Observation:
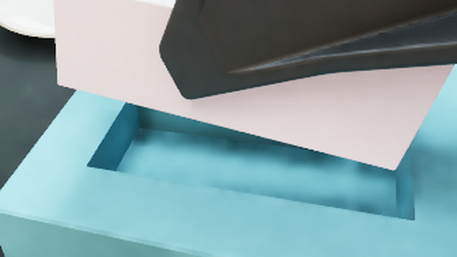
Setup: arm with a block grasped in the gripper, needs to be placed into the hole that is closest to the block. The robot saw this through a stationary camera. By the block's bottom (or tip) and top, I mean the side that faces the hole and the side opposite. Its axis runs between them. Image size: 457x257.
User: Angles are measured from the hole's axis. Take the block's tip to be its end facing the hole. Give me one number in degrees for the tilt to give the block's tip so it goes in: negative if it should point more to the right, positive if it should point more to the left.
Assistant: -9°

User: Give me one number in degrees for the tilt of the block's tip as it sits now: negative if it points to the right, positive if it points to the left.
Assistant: +9°

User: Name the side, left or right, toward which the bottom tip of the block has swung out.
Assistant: left

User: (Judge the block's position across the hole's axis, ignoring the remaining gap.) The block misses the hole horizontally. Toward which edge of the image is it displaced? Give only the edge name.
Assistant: left

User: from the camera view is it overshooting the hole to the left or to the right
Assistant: to the left

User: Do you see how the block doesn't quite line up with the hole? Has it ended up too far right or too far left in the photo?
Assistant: It's ended up too far left.
